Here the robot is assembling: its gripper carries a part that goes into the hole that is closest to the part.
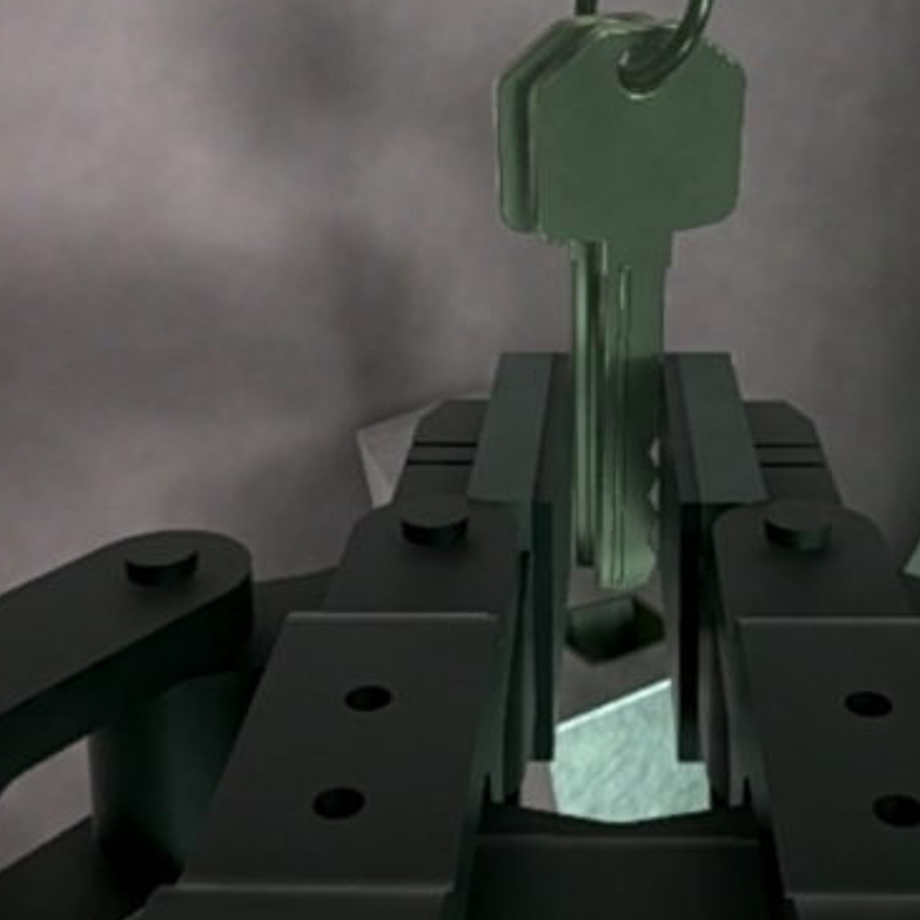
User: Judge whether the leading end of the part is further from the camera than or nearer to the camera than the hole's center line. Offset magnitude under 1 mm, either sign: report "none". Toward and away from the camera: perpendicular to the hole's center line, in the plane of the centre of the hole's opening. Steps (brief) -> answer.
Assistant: Leading end at (610, 576), hole at (609, 627)
Gap along the axis ≈ 4.5 mm
Pushed straight in, it lands at (616, 612)
Its miss has a component of 13.8 px further from the camera
Scale that way ≈ 6.19 px/mm
Offset = 13.8 / 6.19 = 2.2 mm
=> Further

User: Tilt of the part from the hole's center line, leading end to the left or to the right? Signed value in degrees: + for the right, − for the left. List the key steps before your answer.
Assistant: Leading end at (610, 576)
50 mm back along its center line: (617, 125)
If it were straight, that would be at (535, 128)
The difference has a component of 81.2 px to the right
At about 10.96 px/mm, that's 81.2 / 10.96 = 7.4 mm
Its rear end leans asin(7.4 / 50) = 9° that way, so its leading end points to the left
=> -9

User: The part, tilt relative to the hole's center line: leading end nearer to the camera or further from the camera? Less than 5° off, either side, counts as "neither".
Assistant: neither
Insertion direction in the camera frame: [0.15, 0.92, 0.37]
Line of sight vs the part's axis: 53°
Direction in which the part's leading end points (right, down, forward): [0.00, 0.92, 0.38]
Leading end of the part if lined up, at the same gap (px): (603, 591)
